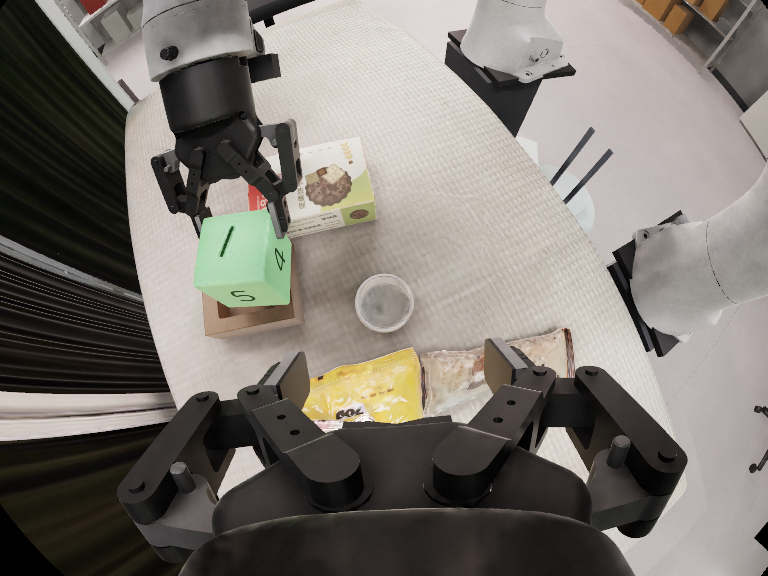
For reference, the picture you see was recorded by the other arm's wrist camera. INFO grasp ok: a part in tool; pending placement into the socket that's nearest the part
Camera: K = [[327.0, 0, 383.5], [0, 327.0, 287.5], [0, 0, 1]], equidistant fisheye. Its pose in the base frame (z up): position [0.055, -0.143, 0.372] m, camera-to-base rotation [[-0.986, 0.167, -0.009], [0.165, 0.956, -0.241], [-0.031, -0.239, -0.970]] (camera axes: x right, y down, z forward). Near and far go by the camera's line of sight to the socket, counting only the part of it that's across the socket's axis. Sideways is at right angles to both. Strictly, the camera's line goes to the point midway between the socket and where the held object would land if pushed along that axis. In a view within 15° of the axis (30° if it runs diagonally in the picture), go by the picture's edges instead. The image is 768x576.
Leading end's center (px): (259, 274)
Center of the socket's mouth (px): (242, 283)
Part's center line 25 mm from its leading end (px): (249, 265)
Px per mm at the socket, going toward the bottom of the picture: 0.9
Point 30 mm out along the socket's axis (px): (230, 276)
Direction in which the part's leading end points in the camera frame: [0.05, 0.32, 0.95]
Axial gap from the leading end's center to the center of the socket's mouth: 22.9 mm
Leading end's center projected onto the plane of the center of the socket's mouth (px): (267, 280)
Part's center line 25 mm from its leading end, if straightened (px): (249, 267)

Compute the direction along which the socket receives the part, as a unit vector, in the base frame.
[0.00, 0.00, -1.00]

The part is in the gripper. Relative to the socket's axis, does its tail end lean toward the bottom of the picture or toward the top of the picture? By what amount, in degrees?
3.6 degrees up

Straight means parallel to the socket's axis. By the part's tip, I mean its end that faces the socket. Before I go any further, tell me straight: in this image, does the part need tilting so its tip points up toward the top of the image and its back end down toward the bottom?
Yes

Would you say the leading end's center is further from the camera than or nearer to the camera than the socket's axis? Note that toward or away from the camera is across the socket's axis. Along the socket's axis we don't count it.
Nearer

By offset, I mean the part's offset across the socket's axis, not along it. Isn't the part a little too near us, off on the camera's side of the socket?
Yes

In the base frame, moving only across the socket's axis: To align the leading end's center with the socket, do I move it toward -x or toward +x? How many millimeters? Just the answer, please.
31.0 mm +x

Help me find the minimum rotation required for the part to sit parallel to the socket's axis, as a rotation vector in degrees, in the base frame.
[-5, 0, 0]

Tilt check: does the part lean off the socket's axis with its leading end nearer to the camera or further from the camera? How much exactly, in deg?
3.0 degrees nearer

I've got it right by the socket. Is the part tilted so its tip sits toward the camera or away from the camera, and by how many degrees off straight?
Tip toward the camera, 3.0°

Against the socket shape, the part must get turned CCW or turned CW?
CCW

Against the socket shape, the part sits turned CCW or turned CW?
CW
